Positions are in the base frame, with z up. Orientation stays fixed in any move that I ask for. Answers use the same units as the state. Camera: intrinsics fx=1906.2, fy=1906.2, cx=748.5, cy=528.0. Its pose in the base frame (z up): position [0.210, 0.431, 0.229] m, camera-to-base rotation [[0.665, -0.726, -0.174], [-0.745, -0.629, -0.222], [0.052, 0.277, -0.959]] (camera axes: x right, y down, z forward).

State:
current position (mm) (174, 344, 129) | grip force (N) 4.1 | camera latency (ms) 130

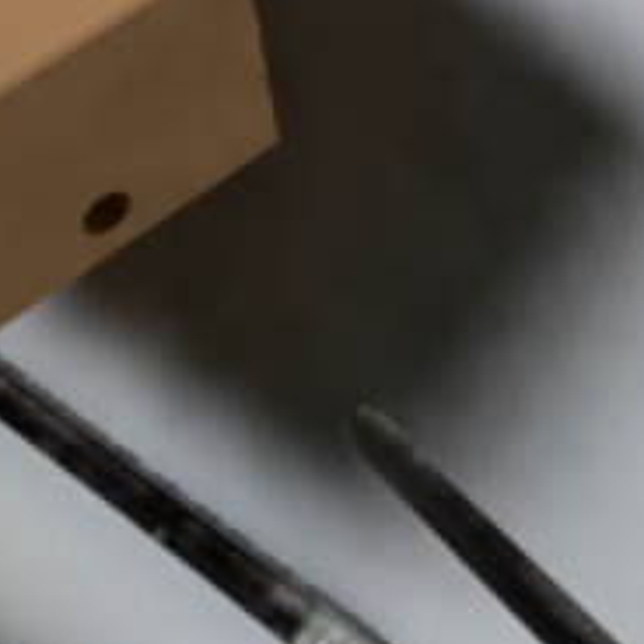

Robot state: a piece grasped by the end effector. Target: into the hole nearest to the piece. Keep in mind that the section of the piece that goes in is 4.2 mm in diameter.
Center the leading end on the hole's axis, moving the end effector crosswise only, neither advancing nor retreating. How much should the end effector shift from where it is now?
(-6, -3, -7)
